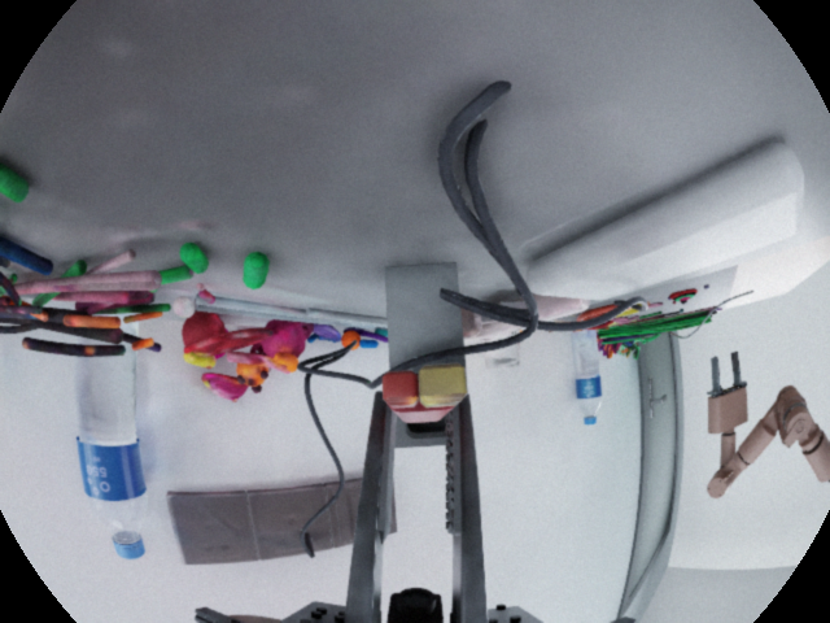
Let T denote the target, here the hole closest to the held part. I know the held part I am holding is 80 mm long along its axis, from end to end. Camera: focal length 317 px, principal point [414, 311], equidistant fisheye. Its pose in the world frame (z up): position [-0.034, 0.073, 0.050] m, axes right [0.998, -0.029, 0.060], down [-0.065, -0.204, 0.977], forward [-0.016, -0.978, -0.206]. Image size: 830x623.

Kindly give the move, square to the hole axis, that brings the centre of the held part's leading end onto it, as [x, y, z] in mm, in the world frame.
[3.2, 0.0, 7.1]
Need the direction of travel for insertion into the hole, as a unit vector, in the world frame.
[0.00, -1.00, 0.00]
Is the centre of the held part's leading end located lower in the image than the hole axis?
no
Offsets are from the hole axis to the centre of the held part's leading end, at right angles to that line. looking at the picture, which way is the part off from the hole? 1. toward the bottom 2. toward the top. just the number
2
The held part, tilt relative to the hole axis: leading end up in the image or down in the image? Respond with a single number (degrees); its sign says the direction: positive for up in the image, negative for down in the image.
-11
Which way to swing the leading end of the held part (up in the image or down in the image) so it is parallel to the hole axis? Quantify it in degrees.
up, 11°
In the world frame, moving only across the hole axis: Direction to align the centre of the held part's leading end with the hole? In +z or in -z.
+z
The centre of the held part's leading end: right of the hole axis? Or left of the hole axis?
left
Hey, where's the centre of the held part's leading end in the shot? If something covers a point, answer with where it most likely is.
[421, 411]
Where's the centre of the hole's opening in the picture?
[429, 424]
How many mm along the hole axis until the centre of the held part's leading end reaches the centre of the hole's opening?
Hard to tell when looking along the axis: roughly 0 to 15 mm. A look from the side would help.
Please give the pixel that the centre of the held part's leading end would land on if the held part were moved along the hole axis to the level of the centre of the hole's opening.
[421, 410]
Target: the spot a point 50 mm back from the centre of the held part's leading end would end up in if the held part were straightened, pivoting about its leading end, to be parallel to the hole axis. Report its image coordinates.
[420, 428]
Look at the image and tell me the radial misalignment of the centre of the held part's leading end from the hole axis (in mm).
7.8 mm
